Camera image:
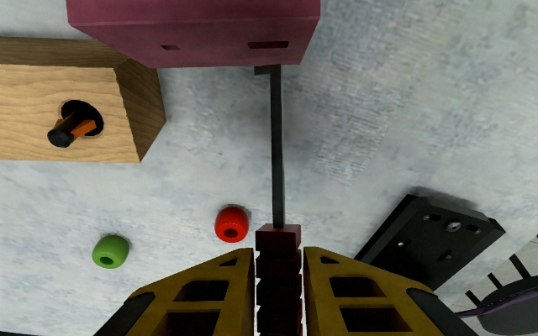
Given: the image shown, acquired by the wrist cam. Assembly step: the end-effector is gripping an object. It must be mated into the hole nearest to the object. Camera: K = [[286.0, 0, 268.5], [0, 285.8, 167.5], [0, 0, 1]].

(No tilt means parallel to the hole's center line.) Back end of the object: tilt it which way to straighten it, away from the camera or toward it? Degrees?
Away from the camera, 7°
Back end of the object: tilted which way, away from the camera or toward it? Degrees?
Toward the camera, 7°
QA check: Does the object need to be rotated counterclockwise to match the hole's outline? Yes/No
No
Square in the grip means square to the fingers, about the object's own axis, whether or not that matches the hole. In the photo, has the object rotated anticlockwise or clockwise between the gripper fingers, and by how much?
It has rotated 13° anticlockwise between the fingers.
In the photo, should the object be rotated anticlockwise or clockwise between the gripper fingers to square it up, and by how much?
It should be rotated 13° clockwise between the fingers.
